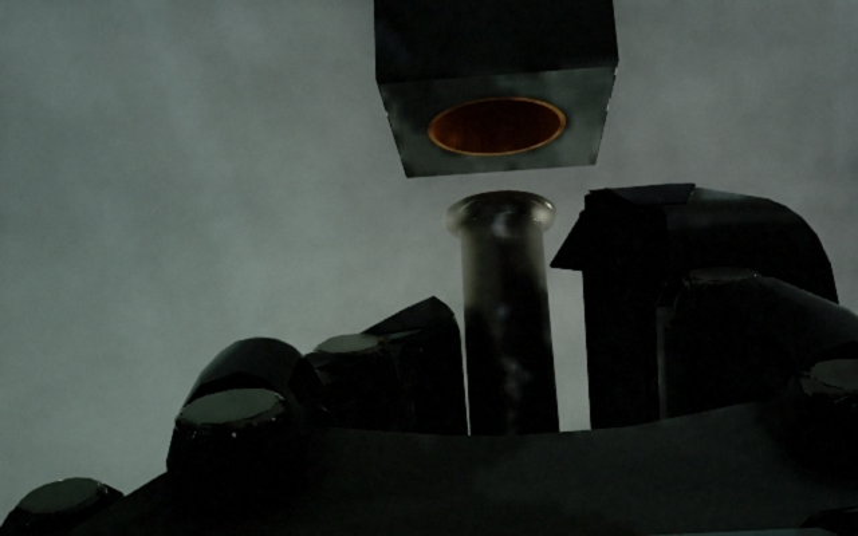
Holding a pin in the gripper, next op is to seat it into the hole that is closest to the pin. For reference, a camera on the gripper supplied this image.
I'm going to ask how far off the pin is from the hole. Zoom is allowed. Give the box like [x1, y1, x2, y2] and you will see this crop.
[330, 0, 790, 460]
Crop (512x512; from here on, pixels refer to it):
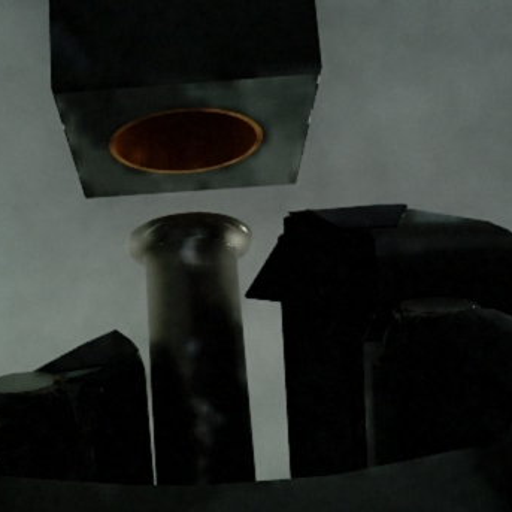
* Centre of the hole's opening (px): (185, 142)
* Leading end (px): (189, 235)
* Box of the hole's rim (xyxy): [115, 111, 256, 170]
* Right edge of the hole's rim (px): (256, 137)
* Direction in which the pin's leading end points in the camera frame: [-0.04, -0.94, 0.33]
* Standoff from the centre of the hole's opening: 14 mm
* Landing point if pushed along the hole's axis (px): (183, 147)
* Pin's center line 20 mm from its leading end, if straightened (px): (197, 366)
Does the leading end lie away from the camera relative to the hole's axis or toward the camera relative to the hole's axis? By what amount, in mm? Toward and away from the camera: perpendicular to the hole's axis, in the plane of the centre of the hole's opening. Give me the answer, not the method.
Away, 2 mm
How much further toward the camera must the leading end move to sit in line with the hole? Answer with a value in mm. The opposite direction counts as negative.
2
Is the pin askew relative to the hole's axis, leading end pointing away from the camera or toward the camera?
Away
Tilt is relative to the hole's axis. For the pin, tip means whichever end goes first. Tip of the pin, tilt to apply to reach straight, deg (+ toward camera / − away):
4°
